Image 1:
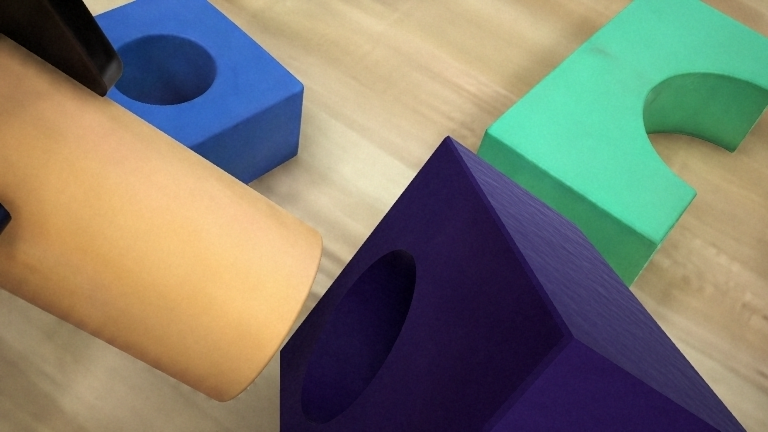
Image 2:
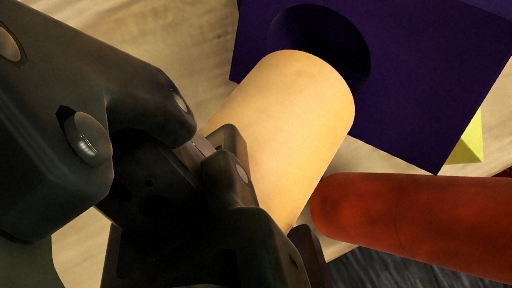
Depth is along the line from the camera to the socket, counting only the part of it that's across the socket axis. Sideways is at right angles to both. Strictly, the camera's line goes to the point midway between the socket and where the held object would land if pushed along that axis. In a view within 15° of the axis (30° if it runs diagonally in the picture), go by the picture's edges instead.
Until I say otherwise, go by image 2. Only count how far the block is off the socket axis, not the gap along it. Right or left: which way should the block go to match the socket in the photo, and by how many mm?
Left, 4.3 mm
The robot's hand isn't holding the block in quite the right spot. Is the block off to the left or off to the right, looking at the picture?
It's off to the right.
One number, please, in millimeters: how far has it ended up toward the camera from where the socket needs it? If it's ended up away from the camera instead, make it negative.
-3.3 mm
